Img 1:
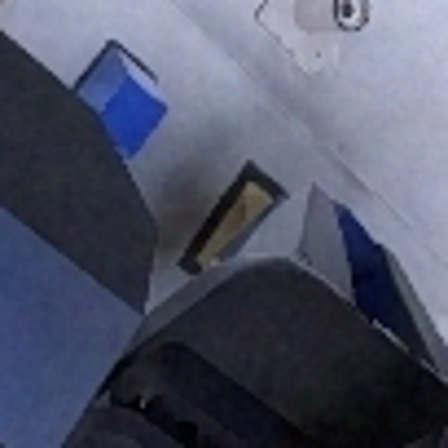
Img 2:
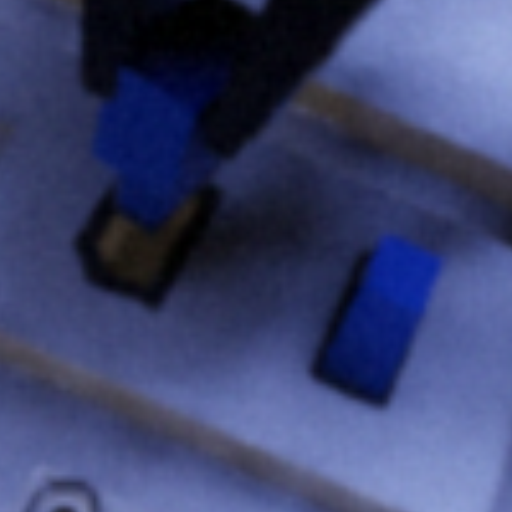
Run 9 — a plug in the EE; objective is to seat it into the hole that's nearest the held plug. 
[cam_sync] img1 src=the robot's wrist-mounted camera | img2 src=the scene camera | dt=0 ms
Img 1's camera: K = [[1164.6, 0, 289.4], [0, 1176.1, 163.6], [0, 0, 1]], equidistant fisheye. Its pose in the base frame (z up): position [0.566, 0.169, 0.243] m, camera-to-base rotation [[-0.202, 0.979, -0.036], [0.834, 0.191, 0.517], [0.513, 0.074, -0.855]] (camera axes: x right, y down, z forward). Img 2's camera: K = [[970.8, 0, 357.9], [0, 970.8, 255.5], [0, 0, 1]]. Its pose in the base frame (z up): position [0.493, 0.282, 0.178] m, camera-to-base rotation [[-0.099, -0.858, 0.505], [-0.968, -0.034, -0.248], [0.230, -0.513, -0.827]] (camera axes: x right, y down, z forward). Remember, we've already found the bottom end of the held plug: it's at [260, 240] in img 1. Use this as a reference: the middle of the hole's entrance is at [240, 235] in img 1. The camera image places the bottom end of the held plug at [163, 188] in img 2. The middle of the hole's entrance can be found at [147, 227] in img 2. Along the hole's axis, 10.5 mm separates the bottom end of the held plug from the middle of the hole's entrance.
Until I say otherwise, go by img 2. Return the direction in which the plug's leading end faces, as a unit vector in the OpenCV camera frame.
[-0.33, 0.60, 0.73]

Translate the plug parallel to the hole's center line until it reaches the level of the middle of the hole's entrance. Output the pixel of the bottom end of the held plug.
[158, 228]

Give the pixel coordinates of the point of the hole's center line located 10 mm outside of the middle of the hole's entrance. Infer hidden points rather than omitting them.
[151, 189]

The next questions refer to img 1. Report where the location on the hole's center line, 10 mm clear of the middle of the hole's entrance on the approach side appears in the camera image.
[266, 242]

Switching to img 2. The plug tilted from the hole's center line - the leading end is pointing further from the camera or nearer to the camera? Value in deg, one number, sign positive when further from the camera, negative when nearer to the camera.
-7

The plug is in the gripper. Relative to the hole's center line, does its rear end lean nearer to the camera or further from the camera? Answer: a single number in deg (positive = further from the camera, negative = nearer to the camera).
7

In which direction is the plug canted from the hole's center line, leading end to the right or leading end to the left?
Left

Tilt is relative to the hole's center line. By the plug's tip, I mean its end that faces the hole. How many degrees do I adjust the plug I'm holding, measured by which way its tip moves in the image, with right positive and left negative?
6°

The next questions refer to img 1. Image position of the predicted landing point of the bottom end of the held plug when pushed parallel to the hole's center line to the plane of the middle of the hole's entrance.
[233, 233]

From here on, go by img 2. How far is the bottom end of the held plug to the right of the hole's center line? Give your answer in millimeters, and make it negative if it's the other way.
1.6
